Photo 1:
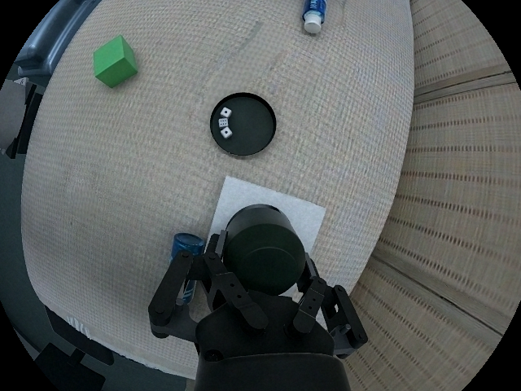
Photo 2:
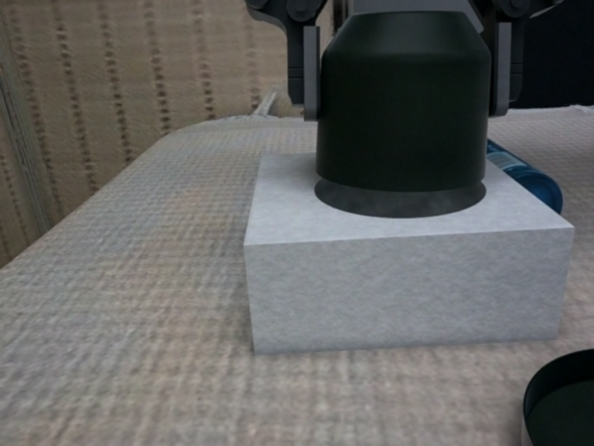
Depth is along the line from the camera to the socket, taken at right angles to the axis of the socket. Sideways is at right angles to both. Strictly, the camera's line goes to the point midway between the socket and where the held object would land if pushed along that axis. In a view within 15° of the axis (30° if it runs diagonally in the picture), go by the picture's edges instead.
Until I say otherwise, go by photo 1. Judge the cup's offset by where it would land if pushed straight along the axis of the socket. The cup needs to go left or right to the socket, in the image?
Right
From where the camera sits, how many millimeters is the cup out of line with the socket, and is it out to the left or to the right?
1.1 mm, to the left
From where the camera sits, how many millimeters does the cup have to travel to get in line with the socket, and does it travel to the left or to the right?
1.1 mm, to the right
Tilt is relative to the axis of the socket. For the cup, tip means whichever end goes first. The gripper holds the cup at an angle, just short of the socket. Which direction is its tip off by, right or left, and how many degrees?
Right, 4 degrees
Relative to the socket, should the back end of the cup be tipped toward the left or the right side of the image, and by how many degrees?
Toward the right side, 4 degrees
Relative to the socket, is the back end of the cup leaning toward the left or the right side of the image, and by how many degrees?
Toward the left side, 4 degrees
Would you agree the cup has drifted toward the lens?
No
